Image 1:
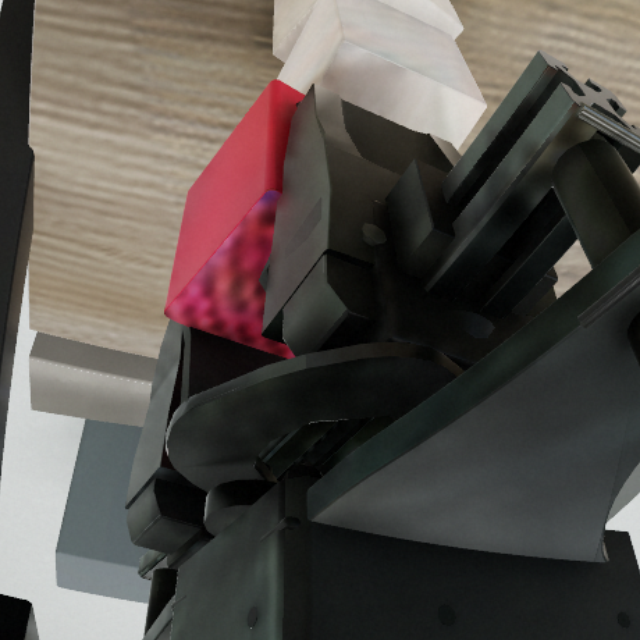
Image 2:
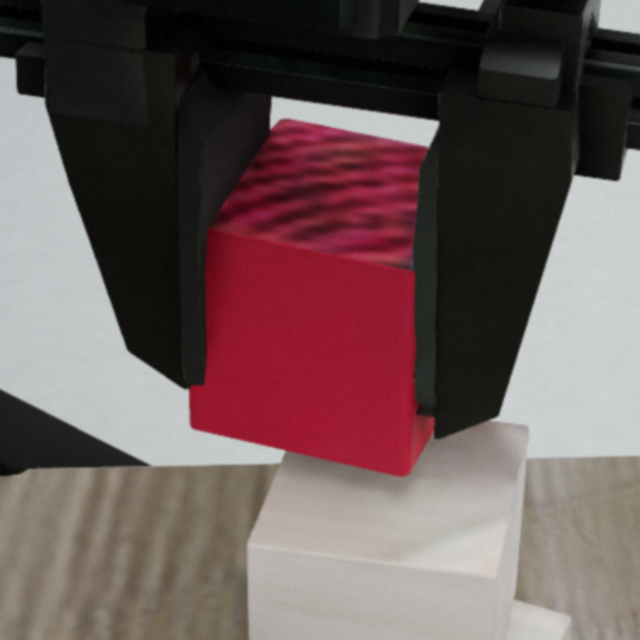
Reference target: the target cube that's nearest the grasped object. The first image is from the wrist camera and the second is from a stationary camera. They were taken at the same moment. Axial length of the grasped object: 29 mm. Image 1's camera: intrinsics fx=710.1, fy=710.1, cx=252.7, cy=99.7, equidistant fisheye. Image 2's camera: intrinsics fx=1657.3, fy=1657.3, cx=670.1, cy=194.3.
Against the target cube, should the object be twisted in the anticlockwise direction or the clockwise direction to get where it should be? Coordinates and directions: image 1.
anticlockwise
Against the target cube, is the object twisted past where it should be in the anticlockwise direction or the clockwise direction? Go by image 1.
clockwise
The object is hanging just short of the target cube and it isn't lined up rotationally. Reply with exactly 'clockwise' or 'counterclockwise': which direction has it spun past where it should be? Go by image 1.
clockwise
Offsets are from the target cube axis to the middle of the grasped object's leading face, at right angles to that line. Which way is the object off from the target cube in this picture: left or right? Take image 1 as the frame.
left
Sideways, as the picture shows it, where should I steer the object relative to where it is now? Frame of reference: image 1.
Further right
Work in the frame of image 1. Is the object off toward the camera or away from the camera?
away from the camera
